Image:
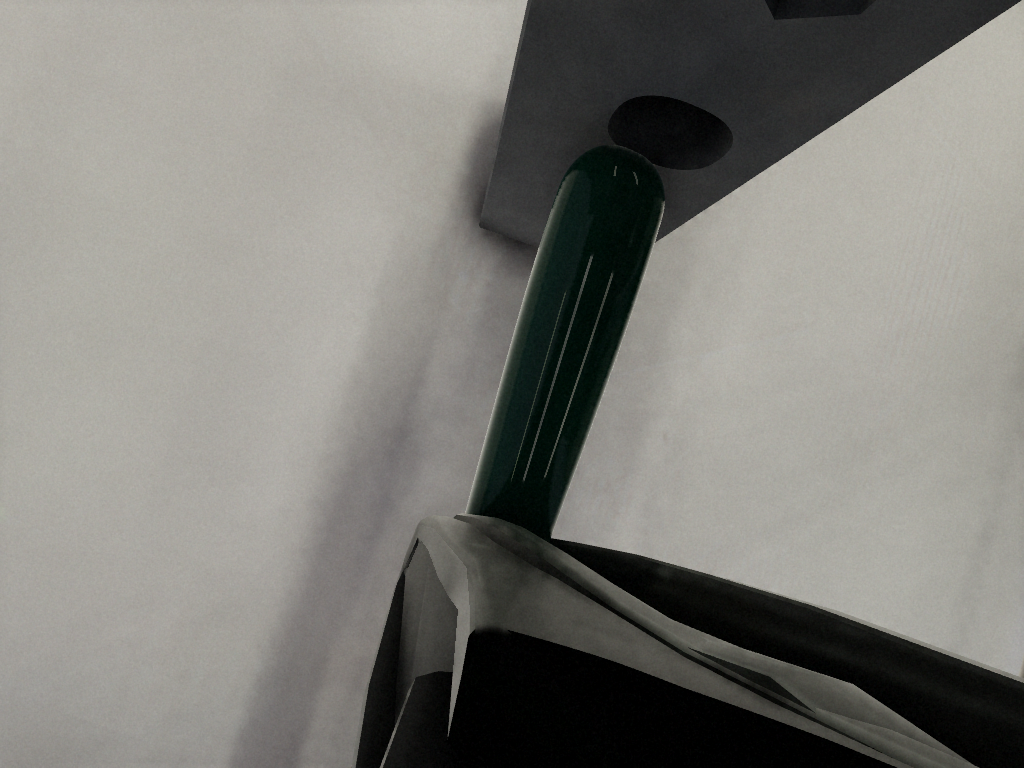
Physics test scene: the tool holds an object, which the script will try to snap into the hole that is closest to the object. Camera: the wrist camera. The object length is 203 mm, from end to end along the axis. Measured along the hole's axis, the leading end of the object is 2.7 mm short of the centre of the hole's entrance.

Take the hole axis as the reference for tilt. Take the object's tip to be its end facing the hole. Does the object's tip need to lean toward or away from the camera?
It needs to lean away from the camera.
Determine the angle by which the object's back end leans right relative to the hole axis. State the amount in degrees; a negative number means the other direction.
-3
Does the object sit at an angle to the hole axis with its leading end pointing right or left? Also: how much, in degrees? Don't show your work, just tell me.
right, 3°
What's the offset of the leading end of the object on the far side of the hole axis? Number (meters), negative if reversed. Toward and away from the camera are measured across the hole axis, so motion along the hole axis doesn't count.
0.0012
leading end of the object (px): [625, 153]
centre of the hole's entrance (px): [668, 136]
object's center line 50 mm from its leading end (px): [520, 483]
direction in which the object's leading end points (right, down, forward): [0.30, -0.95, -0.02]
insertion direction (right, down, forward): [0.27, -0.96, 0.04]
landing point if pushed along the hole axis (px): [630, 136]
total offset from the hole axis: 0.0053 m
